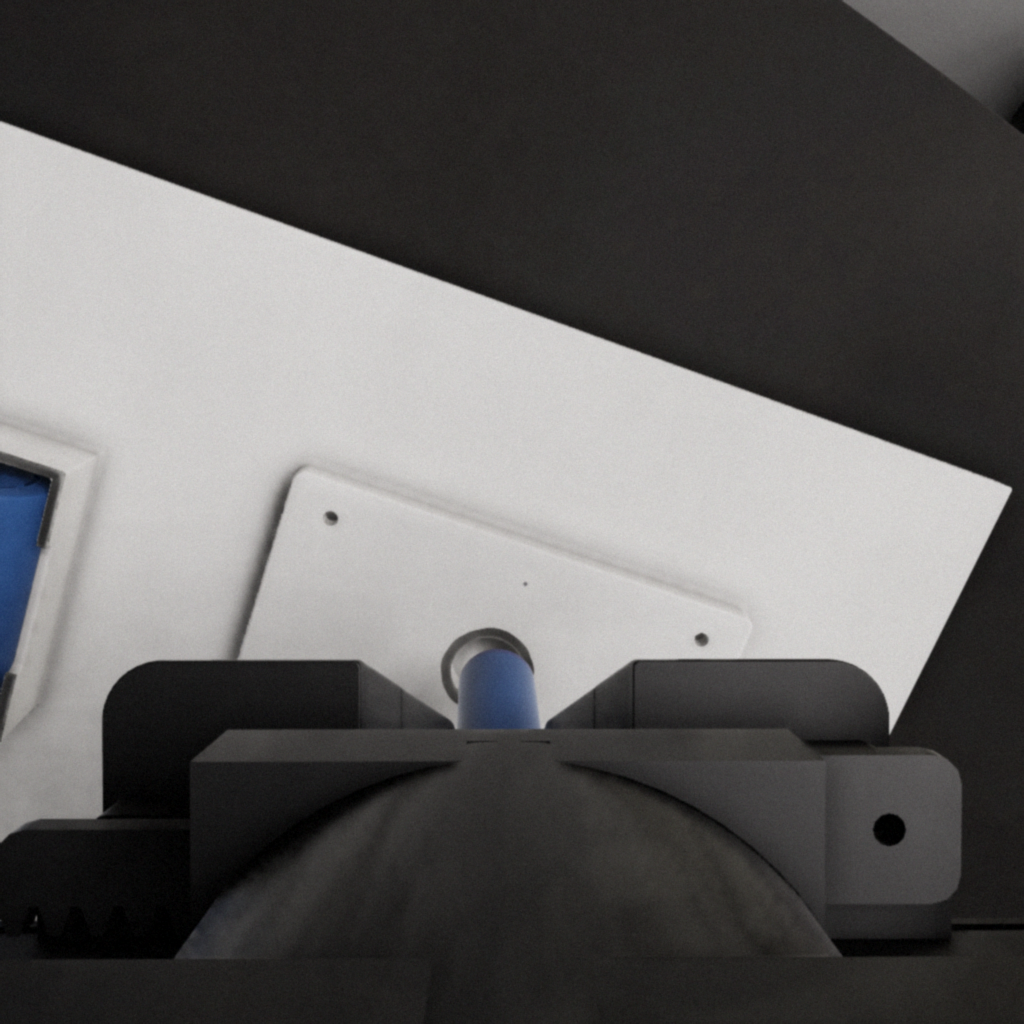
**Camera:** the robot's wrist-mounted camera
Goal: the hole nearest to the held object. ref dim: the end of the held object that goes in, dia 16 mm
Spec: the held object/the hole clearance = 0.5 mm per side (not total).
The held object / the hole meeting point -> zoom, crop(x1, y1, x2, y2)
crop(360, 440, 630, 710)
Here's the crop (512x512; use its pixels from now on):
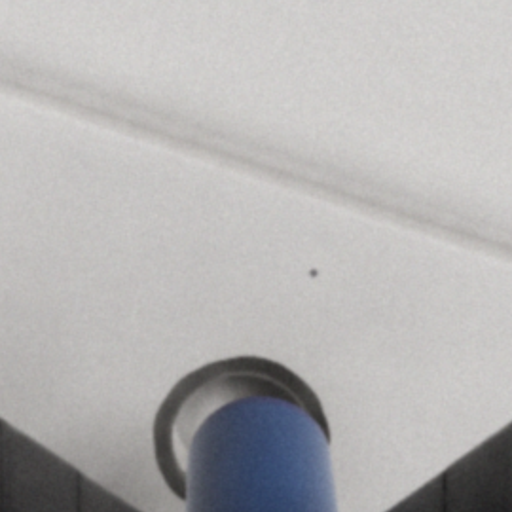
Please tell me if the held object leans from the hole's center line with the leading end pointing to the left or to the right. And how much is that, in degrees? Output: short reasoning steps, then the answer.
Leading end at (259, 461)
10 mm back along its center line: (260, 500)
If it were straight, that would be at (260, 502)
The difference has a component of 0.1 px to the left
At about 9.43 px/mm, that's 0.1 / 9.43 = 0.0 mm
Its back end leans asin(0.0 / 10) = 0° that way
So: 0 degrees
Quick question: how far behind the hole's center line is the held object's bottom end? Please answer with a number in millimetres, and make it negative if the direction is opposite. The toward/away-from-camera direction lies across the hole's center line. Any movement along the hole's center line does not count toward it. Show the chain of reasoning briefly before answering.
Leading end at (259, 461), hole at (241, 439)
Gap along the axis ≈ 22.1 mm
Pushed straight in, it lands at (257, 383)
Its miss has a component of 55.2 px toward the viewer
Scale that way ≈ 7.49 px/mm
Offset = 55.2 / 7.49 = 7.4 mm
So: -7.4
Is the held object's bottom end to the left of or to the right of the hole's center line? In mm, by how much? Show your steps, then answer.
Leading end at (259, 461), hole at (241, 439)
Gap along the axis ≈ 22.1 mm
Pushed straight in, it lands at (257, 383)
Its miss has a component of 16.9 px to the right
Scale that way ≈ 8.1 px/mm
Offset = 16.9 / 8.1 = 2.1 mm
So: right, 2.1 mm
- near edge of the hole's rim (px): (239, 374)
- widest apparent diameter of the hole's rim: 137 px
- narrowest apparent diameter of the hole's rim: 126 px
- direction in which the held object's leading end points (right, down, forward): [-0.03, -0.24, 0.97]
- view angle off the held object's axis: 24 degrees
